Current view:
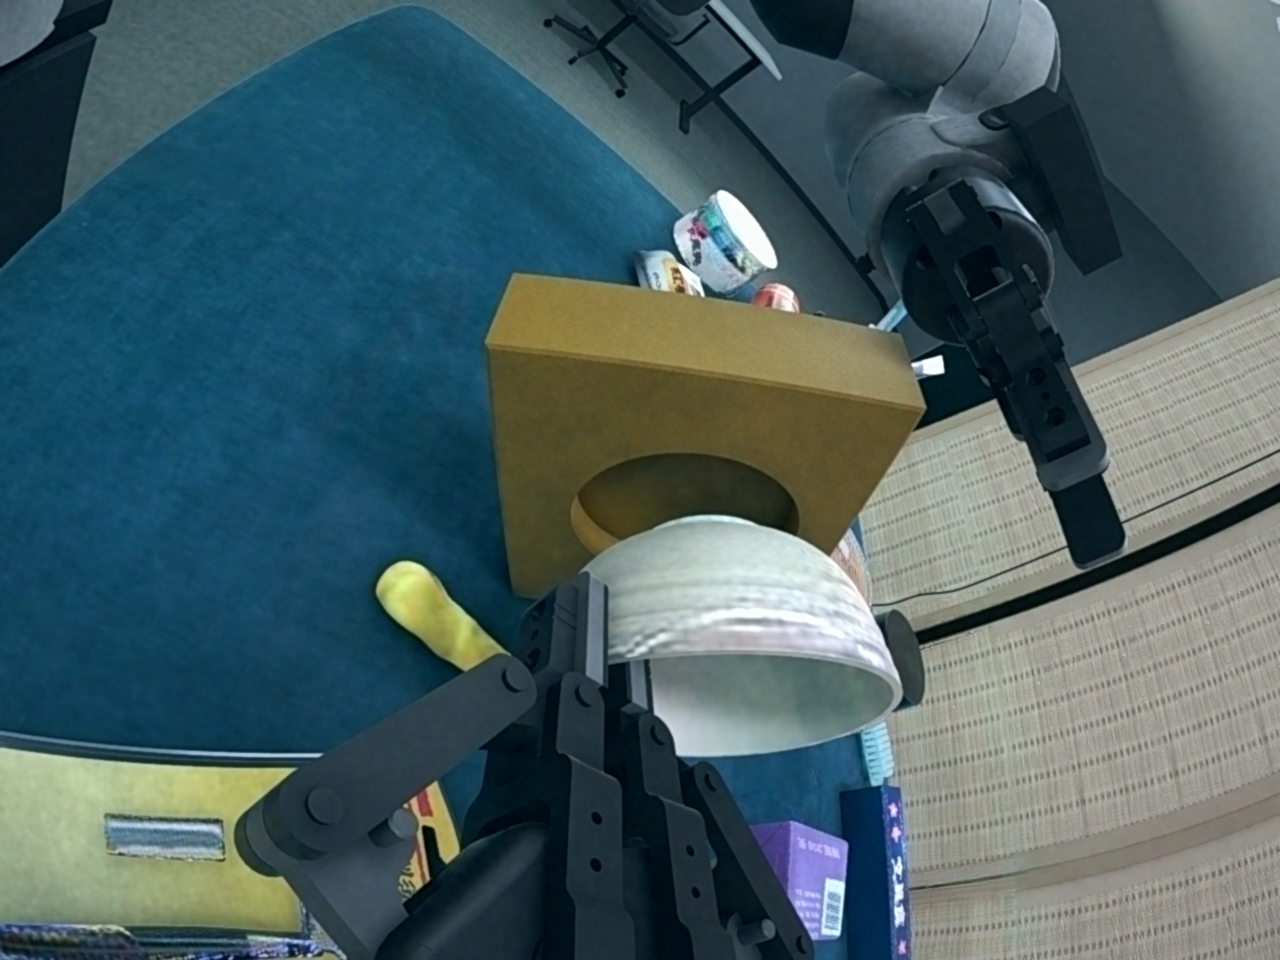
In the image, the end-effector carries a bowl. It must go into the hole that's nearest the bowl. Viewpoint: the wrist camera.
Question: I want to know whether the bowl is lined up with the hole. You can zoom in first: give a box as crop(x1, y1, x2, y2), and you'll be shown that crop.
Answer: crop(510, 370, 990, 850)
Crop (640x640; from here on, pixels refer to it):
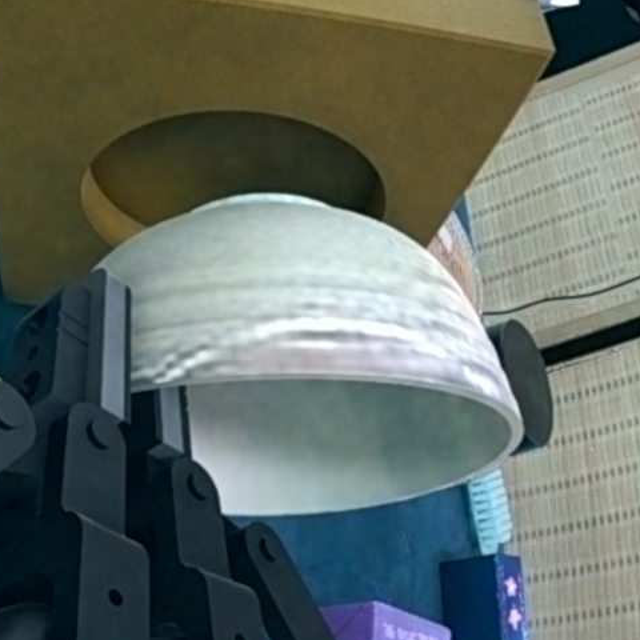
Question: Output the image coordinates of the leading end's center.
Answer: [262, 246]
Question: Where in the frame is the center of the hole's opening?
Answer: [233, 210]
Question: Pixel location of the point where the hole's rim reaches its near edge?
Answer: [232, 110]
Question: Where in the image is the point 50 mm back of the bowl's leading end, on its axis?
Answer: [265, 425]
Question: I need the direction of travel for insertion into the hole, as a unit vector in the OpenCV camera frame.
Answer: [0.07, -0.78, 0.62]
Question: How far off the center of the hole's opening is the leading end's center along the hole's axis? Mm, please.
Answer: 12.2 mm
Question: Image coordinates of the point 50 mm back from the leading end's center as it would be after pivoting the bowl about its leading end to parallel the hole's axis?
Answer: [257, 424]
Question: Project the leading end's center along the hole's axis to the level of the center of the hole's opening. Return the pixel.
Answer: [262, 208]
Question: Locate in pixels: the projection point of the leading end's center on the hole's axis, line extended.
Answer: [231, 248]
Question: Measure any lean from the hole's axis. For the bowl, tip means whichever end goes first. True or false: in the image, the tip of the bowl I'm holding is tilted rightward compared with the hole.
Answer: False
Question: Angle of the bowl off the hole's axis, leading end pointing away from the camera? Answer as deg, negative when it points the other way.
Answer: -0.7
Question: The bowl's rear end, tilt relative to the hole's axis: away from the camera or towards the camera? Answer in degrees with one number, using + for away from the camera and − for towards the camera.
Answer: 0.7
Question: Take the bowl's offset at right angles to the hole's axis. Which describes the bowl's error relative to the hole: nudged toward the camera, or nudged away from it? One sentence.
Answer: It's nudged toward the camera.
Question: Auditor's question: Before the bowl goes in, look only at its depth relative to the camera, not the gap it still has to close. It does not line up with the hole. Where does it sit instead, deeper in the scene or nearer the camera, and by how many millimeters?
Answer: Nearer the camera, 1.3 mm
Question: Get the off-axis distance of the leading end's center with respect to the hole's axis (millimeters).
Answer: 8.3 mm
